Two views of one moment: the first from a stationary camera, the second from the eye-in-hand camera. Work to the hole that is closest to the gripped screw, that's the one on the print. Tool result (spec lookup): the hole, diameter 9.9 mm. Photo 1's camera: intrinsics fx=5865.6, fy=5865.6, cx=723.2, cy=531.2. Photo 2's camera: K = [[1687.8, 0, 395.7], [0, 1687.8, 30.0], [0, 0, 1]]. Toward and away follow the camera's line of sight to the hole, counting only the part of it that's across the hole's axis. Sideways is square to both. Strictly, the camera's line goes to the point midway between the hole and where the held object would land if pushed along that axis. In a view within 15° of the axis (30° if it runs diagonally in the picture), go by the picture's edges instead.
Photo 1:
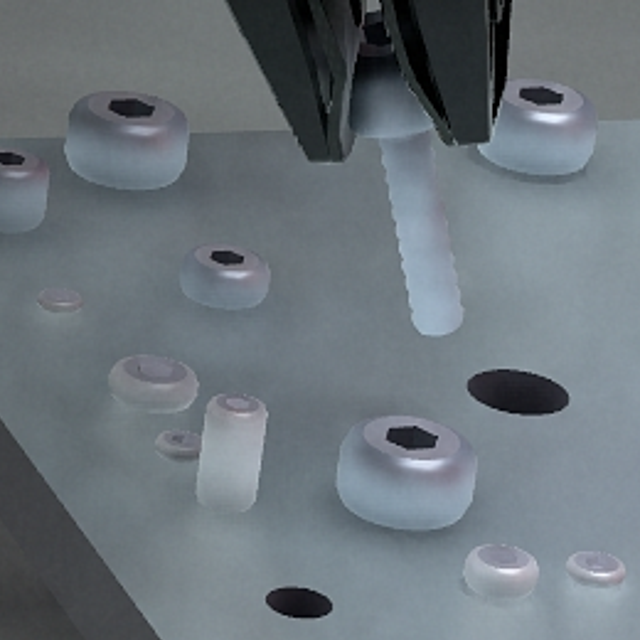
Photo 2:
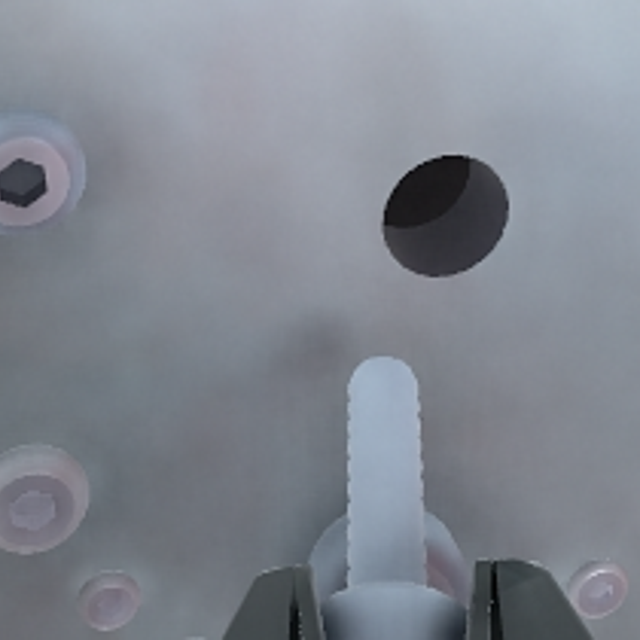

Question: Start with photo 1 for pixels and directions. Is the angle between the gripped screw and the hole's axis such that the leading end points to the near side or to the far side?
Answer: far side
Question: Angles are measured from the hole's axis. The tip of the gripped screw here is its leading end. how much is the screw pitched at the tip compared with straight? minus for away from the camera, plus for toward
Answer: -9°
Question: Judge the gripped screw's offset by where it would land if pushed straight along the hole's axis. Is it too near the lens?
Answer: Yes
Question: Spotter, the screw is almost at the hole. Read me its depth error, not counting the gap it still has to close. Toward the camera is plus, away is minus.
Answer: +6.7 mm
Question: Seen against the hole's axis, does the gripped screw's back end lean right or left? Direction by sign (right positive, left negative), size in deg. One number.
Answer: -16
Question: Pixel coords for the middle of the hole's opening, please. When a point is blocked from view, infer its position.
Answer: (518, 392)
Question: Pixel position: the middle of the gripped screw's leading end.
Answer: (439, 323)
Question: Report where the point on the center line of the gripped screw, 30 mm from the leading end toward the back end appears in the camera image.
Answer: (387, 45)
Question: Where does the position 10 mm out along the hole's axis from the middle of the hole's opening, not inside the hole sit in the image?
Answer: (532, 297)
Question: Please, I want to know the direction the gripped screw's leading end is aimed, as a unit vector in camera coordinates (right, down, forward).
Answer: [0.13, 0.82, 0.56]
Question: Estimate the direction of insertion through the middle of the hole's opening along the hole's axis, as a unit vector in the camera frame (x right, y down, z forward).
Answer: [-0.15, 0.89, 0.44]
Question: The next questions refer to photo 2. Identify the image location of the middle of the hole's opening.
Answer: (446, 216)
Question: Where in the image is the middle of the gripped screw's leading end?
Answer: (383, 380)
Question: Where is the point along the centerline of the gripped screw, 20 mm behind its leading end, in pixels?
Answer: (387, 602)
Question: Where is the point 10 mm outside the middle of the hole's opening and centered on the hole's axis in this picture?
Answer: (490, 275)
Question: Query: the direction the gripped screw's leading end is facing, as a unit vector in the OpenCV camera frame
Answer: [-0.02, -0.48, 0.88]
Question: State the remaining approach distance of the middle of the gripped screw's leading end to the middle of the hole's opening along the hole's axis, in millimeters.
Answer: 8.9 mm
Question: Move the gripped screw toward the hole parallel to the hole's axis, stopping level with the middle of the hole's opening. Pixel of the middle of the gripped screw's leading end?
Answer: (350, 321)
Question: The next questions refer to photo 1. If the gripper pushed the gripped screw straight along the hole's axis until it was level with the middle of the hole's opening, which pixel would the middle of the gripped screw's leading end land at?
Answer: (426, 408)
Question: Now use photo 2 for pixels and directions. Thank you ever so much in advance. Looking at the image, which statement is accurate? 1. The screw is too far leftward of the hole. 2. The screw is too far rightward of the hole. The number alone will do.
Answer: 1
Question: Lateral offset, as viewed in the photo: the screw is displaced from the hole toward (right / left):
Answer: Left
